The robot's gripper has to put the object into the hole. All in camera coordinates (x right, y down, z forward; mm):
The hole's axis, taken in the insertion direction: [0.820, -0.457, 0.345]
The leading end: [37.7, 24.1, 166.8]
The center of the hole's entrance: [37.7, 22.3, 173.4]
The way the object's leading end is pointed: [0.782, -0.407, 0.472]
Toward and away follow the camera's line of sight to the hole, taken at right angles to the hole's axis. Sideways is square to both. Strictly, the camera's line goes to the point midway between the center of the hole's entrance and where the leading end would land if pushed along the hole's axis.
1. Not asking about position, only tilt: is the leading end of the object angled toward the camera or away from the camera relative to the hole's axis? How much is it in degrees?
8° away

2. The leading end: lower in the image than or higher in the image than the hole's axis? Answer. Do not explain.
Lower

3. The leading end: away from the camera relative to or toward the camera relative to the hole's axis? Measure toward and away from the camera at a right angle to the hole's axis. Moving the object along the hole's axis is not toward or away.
Toward
